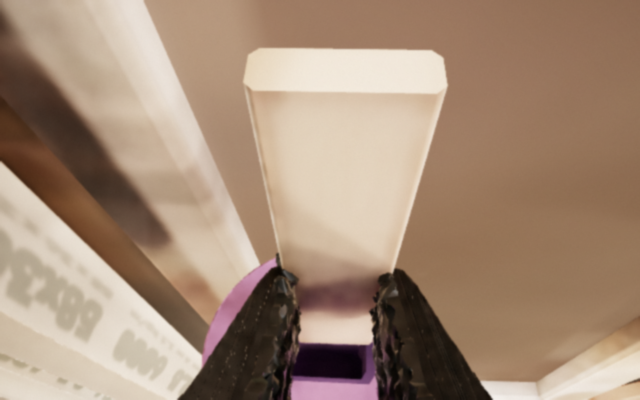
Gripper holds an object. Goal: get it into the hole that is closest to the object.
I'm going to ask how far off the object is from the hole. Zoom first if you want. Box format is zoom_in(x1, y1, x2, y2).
zoom_in(220, 180, 440, 400)
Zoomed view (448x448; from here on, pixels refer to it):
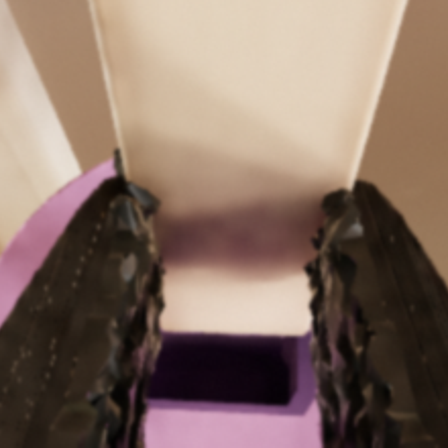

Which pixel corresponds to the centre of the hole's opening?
(202, 353)

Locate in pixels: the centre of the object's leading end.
(233, 308)

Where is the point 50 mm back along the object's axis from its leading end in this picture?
(241, 105)

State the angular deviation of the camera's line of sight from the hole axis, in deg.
14°

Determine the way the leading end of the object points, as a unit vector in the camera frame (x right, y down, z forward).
[0.02, 0.54, 0.84]

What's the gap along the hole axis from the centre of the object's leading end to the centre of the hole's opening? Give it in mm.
Unclear when looking along the axis: probably 1 to 15 mm. A side view would settle it.

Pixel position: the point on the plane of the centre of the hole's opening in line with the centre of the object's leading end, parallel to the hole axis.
(234, 334)

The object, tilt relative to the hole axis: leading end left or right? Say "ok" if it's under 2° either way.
ok

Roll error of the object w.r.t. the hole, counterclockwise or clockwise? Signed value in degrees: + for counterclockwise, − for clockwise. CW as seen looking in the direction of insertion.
1

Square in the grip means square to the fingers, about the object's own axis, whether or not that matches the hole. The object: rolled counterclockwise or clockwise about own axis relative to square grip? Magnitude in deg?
Clockwise, 1°

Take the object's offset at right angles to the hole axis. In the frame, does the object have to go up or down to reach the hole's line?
It has to go down in the frame.

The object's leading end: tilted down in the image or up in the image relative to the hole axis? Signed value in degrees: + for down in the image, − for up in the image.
0
